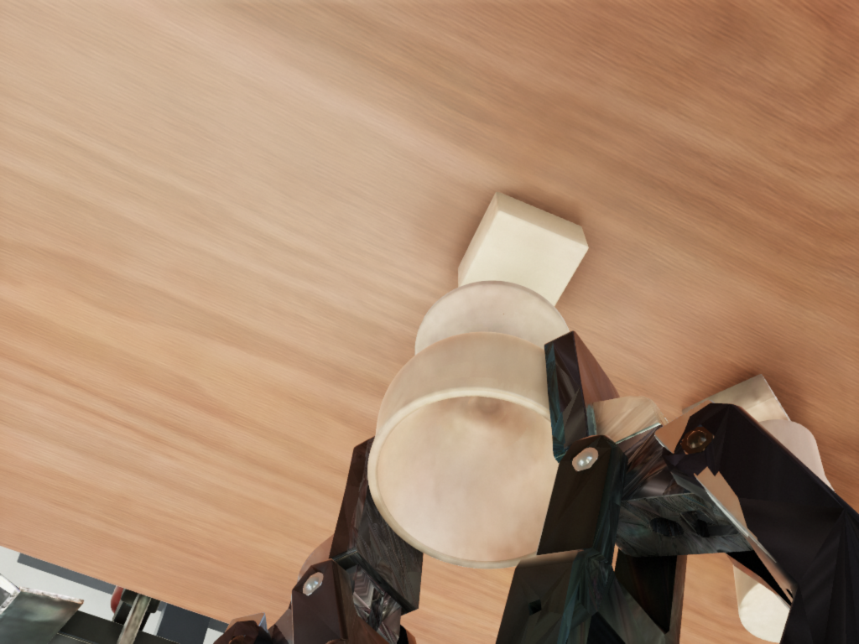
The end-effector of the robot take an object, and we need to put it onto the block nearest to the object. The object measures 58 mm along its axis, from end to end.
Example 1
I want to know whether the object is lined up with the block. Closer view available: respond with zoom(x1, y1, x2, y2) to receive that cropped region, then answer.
zoom(300, 170, 740, 610)
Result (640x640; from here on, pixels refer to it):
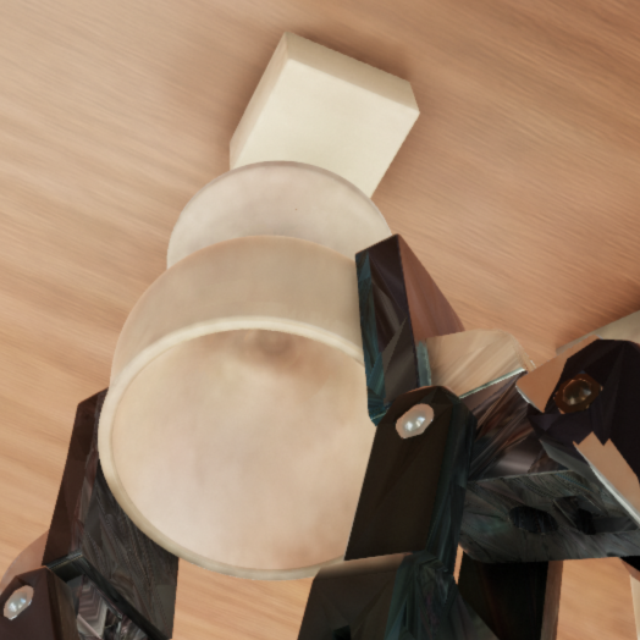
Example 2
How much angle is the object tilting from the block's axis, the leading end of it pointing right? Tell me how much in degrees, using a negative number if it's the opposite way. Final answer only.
5
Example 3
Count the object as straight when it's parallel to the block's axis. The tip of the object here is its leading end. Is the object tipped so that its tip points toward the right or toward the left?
Its tip points toward the right.
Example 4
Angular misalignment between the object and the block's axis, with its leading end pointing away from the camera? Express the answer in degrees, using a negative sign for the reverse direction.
6
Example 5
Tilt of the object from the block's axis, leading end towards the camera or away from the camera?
away
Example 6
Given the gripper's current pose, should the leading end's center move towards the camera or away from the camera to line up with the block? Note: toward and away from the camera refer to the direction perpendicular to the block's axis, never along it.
towards
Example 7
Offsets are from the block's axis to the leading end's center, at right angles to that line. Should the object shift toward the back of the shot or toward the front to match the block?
Toward the front
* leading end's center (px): [281, 261]
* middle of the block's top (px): [323, 145]
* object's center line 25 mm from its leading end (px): [273, 334]
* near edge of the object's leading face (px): [271, 157]
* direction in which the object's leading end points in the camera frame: [0.13, -0.45, 0.88]
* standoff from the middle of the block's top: 31 mm
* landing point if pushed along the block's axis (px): [276, 177]
